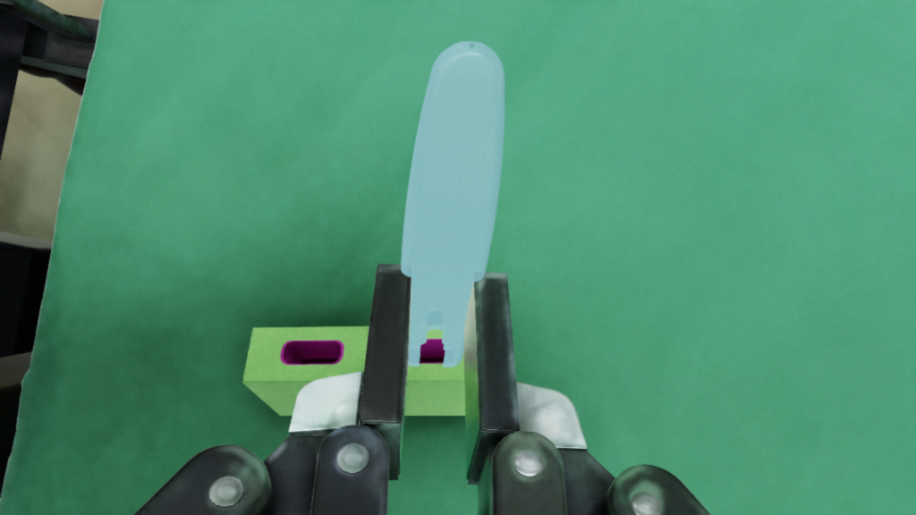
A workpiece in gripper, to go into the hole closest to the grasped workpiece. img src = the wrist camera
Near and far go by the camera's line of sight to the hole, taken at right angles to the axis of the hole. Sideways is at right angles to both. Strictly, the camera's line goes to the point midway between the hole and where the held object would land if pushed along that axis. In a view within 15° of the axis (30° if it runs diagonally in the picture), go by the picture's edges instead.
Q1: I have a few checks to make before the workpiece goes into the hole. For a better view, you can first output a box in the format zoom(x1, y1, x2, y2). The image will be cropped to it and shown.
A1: zoom(350, 230, 600, 480)
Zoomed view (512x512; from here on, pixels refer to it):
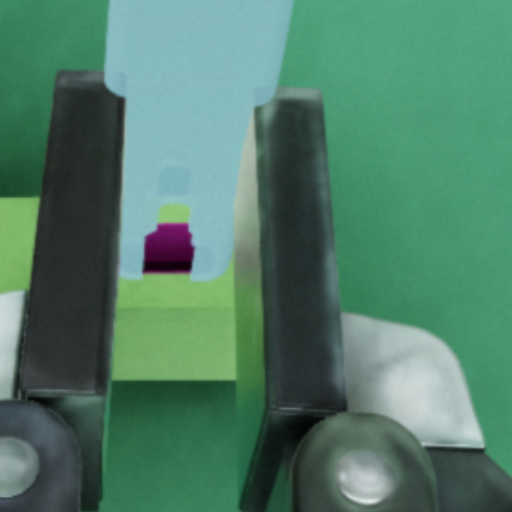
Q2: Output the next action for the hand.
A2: Swing the workpiece's rear end 9° left and 5° away from the camera, pivoting on its leading end. Move the workpiece 9.9 mm away from the camera. Then push it straight in.
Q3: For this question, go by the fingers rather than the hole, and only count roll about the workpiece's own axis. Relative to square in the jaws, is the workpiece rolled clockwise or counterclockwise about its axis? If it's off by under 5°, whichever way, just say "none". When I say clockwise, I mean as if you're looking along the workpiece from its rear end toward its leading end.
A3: none
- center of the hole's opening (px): (165, 248)
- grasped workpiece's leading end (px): (166, 259)
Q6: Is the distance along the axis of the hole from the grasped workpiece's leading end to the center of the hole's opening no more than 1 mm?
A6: no
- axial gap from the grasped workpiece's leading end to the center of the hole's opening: 19.5 mm
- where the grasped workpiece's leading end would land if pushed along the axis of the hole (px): (185, 308)
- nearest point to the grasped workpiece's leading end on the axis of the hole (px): (145, 194)
